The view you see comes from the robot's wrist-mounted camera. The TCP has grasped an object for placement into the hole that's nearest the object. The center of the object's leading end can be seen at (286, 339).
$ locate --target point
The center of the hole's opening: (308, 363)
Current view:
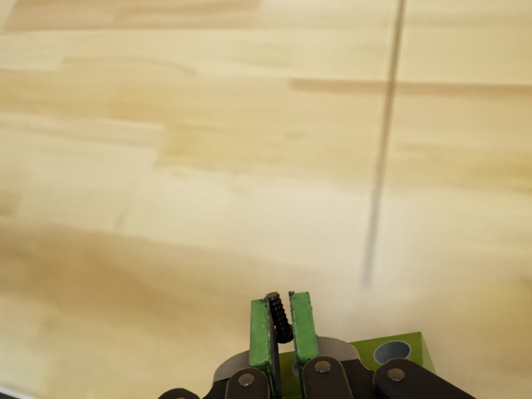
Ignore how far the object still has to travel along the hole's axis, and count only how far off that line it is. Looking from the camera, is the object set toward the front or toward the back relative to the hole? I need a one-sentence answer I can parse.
It is set toward the back.

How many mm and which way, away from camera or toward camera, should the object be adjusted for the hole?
3 mm toward the camera.

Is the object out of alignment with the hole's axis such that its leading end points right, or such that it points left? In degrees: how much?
Left, 4.4°

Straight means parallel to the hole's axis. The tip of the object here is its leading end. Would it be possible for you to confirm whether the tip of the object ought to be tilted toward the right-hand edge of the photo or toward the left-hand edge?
It ought to be tilted toward the right-hand edge.

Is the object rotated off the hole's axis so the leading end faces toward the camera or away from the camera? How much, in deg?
Toward, 0.3°

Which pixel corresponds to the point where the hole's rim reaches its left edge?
(293, 370)

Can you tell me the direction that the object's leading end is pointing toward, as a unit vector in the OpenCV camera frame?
[0.31, 0.94, 0.14]

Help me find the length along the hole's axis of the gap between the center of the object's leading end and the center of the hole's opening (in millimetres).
12 mm

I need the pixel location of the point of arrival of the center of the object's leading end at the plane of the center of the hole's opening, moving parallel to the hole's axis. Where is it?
(297, 364)

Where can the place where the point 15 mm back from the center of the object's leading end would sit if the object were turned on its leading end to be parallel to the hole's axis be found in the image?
(272, 306)

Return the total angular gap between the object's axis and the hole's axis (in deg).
4.4°
